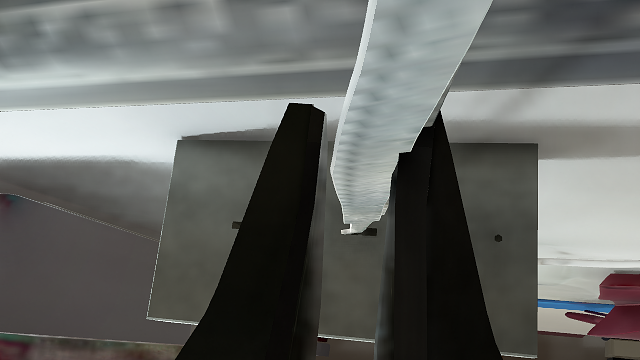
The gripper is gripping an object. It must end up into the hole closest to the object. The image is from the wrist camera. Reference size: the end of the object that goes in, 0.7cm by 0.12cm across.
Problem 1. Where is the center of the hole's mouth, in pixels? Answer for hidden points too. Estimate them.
(363, 231)
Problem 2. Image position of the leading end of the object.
(352, 231)
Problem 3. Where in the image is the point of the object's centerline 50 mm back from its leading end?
(355, 210)
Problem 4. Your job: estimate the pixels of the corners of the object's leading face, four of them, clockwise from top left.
(342, 230), (361, 228), (361, 232), (342, 234)
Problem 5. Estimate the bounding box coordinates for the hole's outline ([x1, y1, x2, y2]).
[350, 227, 377, 236]
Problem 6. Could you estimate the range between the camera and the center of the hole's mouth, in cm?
18.9 cm
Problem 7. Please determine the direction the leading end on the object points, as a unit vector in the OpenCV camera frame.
[0.04, 0.18, 0.98]
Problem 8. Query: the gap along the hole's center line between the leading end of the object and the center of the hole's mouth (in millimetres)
6.3 mm
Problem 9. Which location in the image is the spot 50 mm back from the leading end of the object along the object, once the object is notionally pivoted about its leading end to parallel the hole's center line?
(308, 187)
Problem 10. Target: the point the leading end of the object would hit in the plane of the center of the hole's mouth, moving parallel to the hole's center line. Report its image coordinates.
(356, 235)
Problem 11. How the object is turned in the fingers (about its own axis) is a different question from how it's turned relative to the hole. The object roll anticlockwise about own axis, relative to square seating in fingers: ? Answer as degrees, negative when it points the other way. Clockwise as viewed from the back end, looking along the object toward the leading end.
11.6
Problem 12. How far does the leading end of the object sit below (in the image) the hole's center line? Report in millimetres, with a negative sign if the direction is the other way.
1.2
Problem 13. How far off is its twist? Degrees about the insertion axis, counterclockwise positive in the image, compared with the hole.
+10.8
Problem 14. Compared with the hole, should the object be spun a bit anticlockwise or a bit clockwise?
clockwise
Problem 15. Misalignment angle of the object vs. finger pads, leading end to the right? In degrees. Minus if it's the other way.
-0.7
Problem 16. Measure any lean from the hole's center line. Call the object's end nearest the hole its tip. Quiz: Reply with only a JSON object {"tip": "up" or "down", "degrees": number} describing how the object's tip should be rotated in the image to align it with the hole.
{"tip": "down", "degrees": 6.5}
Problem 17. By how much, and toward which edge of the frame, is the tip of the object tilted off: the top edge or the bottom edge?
6.5° toward the top edge
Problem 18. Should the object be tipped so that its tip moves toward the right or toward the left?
Its tip should move toward the right.
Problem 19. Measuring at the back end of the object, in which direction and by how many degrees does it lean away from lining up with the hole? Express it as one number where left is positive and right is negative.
-12.2°
